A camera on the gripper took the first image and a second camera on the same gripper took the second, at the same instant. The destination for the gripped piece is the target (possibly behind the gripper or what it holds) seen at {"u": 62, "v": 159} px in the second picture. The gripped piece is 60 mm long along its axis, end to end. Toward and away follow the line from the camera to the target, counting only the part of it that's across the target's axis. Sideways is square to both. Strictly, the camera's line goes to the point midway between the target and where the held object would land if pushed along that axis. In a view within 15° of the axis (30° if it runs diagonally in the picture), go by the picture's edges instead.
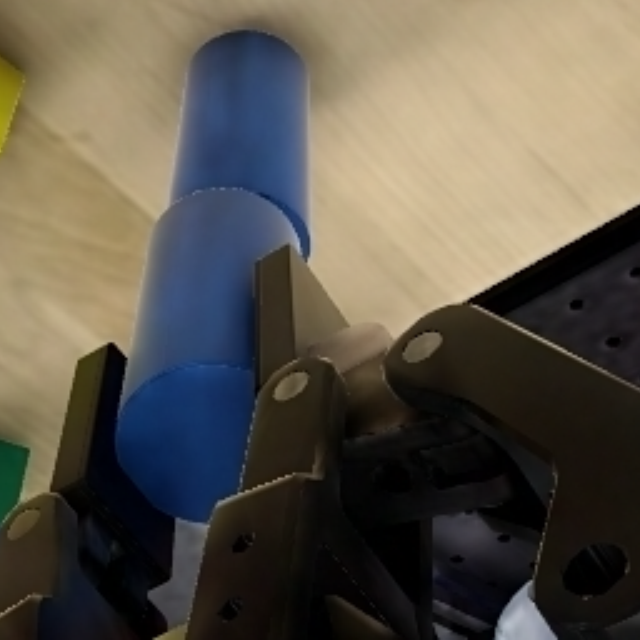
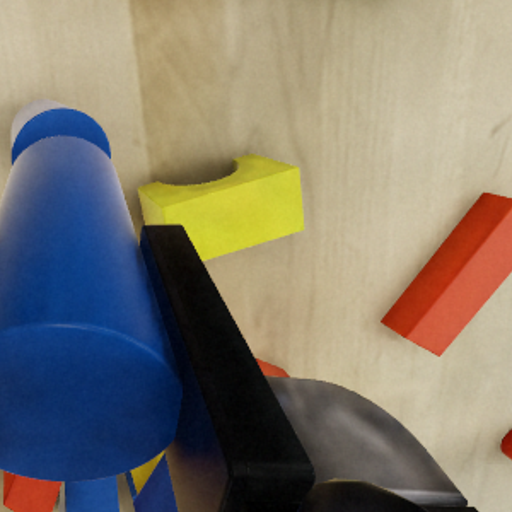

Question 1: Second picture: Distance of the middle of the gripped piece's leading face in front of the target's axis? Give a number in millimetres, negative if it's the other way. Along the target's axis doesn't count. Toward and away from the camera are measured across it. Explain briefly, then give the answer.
The second picture: leading end at (63, 186), target at (62, 159)
The first picture: leading end at (223, 256), target at (236, 247)
Let g be the gap along the axis, d the offset away from the second picture's camera, and s the offset to the right in the second picture
s ≈ -3.6 mm
In the second picture it looks 6.2 mm out along the axis: 0.25 g + 0.97 d + 0.07 s = 6.2
In the first picture it looks 1.9 mm out along the axis: 0.66 g - 0.34 d + 0.67 s = 1.9
Solving: g = 8.8 mm, d = 4.4 mm
Final answer: -4.4
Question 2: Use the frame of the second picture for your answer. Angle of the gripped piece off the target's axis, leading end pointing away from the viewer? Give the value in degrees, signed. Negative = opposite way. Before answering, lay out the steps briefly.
Leading end at (63, 186)
50 mm back along its center line: (61, 346)
If it were straight, that would be at (115, 290)
The difference has a component of 29.2 px away from the viewer
At about 6.21 px/mm, that's 29.2 / 6.21 = 4.7 mm
Its rear end leans asin(4.7 / 50) = 5° that way, so its leading end points toward the viewer
Final answer: -5
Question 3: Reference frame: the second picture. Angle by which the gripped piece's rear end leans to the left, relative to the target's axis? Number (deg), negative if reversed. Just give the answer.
12
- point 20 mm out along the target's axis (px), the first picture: (232, 317)
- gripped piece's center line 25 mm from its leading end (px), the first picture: (220, 324)
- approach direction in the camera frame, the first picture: [0.04, -0.62, 0.78]
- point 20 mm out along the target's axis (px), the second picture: (73, 176)
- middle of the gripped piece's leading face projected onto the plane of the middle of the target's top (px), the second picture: (58, 178)
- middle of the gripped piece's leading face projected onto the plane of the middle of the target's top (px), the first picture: (226, 226)
